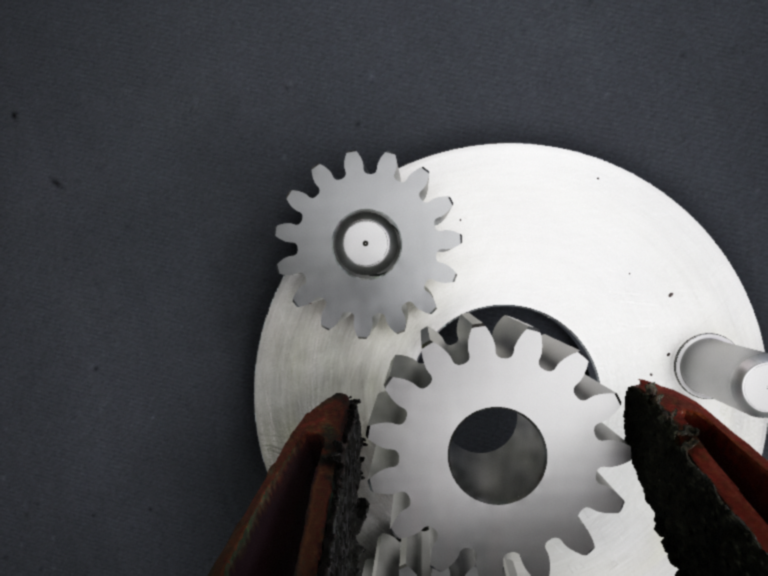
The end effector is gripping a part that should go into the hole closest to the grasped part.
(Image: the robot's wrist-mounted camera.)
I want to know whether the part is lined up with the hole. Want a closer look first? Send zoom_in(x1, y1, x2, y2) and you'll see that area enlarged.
zoom_in(280, 150, 700, 570)
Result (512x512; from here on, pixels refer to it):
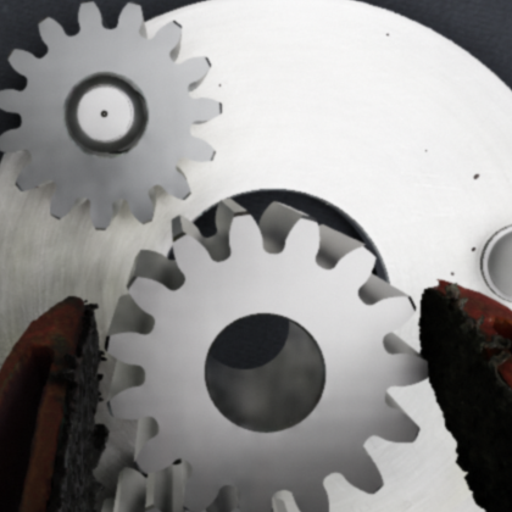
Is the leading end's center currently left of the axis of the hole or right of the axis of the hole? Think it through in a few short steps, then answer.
Leading end at (243, 324), hole at (272, 304)
Gap along the axis ≈ 36.7 mm
Pushed straight in, it lands at (225, 279)
Its miss has a component of 47.3 px left
Scale that way ≈ 4.57 px/mm
Offset = 47.3 / 4.57 = 10.4 mm
Final answer: Left
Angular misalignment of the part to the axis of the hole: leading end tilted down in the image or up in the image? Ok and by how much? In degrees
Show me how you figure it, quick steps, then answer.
Leading end at (243, 324)
20 mm back along its center line: (259, 360)
If it were straight, that would be at (258, 363)
The difference has a component of 2.6 px up in the image
At about 7.14 px/mm, that's 2.6 / 7.14 = 0.4 mm
Its tail end leans asin(0.4 / 20) = 1° that way, so its leading end points down in the image
Final answer: 1 degree down
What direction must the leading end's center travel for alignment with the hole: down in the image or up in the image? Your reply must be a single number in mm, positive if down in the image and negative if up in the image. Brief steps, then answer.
Leading end at (243, 324), hole at (272, 304)
Gap along the axis ≈ 36.7 mm
Pushed straight in, it lands at (225, 279)
Its miss has a component of 24.7 px up in the image
Scale that way ≈ 4.48 px/mm
Offset = 24.7 / 4.48 = 5.5 mm
Final answer: +5.5
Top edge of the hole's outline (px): (274, 189)
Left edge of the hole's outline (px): (157, 302)
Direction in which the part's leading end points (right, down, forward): [0.06, -0.02, 1.00]
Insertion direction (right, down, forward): [0.07, -0.04, 1.00]
